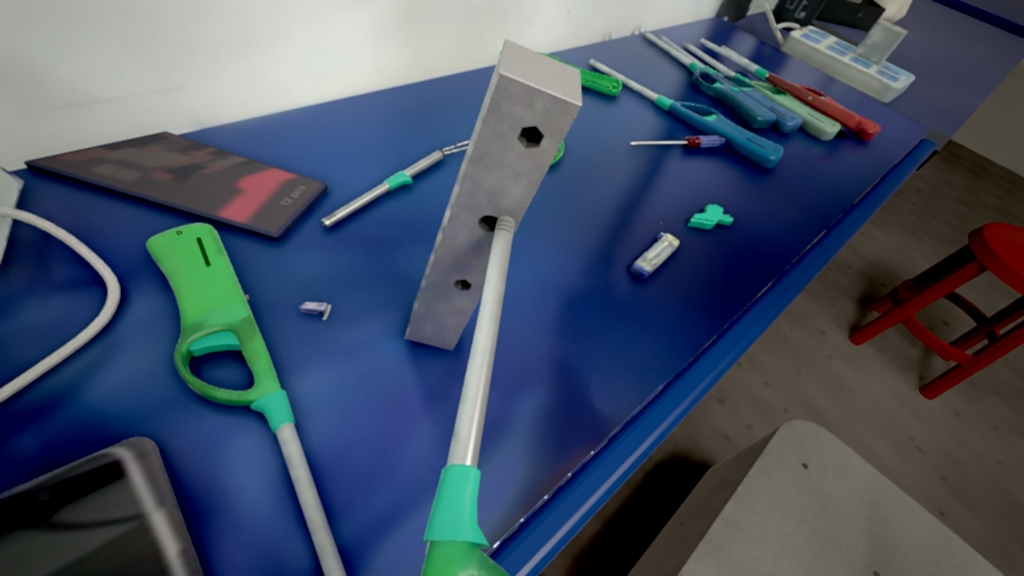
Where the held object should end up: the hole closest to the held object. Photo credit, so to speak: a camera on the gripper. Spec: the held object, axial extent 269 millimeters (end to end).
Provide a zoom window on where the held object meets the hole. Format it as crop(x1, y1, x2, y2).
crop(460, 180, 560, 280)
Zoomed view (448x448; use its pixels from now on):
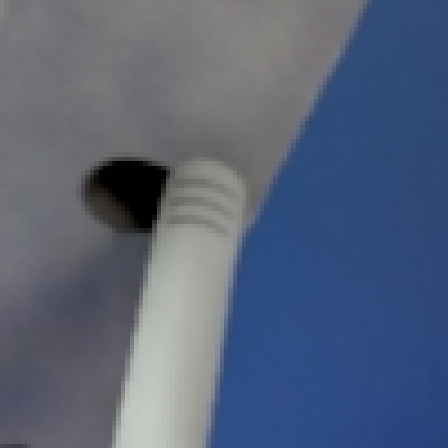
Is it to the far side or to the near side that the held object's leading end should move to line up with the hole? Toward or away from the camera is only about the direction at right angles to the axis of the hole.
Far side
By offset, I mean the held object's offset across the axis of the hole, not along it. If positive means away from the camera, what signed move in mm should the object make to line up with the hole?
+6.1 mm
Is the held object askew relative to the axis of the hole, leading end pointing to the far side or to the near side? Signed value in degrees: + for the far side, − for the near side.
-1
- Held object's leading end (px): (208, 179)
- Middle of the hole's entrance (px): (139, 196)
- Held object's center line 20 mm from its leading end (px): (187, 326)
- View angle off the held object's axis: 43°
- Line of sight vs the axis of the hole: 42°
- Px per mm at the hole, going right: 9.8
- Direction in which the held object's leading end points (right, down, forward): [0.09, -0.78, 0.62]
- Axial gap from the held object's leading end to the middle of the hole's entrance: 2.9 mm
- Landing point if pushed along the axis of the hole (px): (210, 160)
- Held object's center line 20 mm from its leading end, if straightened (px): (191, 323)
